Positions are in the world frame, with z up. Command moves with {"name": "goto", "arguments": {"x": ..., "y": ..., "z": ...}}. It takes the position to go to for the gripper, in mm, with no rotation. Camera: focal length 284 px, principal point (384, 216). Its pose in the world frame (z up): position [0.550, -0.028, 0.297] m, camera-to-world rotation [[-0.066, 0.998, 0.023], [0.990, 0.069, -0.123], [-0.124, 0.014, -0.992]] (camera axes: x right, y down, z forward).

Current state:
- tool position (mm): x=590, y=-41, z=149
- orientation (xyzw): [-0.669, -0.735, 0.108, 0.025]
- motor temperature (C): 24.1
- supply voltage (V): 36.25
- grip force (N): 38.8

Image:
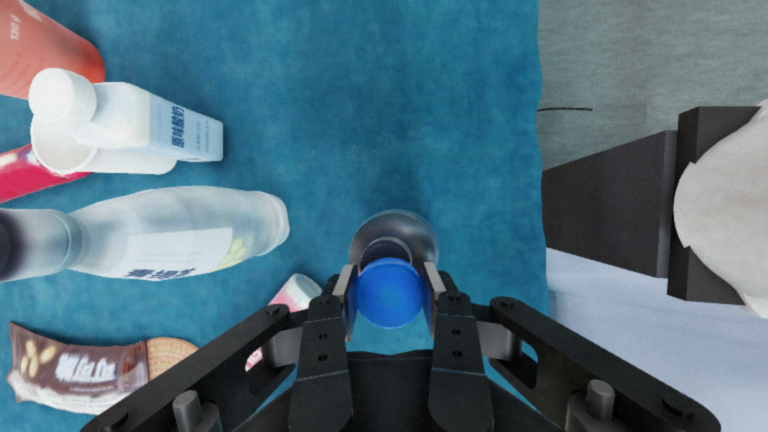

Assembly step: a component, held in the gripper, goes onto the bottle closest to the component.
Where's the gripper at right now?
x=590, y=-41, z=149
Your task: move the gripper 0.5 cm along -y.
{"name": "goto", "arguments": {"x": 590, "y": -46, "z": 149}}
